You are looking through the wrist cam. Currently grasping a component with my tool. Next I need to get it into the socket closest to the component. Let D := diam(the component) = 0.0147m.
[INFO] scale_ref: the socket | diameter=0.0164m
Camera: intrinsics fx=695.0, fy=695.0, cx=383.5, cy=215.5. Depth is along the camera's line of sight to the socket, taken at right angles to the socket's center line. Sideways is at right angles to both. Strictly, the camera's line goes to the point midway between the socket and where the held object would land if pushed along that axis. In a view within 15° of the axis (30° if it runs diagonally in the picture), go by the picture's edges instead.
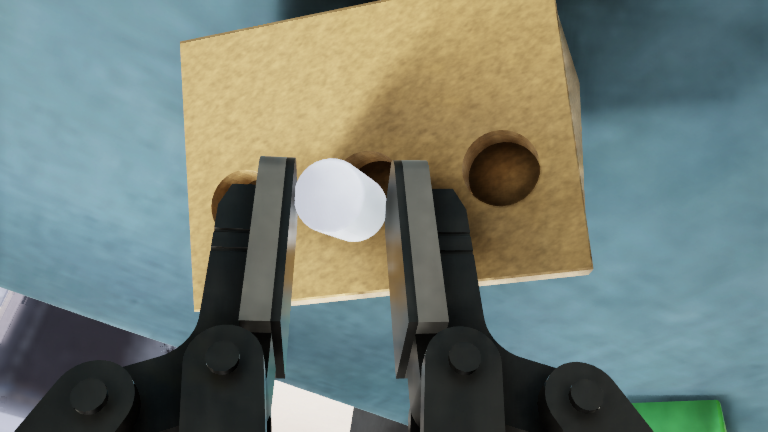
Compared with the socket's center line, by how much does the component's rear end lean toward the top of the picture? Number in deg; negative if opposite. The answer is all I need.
1

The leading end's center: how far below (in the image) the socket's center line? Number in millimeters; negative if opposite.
5.4

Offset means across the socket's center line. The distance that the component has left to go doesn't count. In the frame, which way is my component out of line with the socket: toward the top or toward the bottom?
bottom
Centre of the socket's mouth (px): (366, 187)
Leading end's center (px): (355, 208)
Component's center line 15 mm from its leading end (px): (334, 198)
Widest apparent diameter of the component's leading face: 67 px
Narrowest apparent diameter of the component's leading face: 63 px
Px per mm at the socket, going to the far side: 4.3
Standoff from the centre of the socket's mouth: 2.1 mm
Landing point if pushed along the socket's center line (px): (358, 210)
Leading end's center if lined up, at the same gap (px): (363, 185)
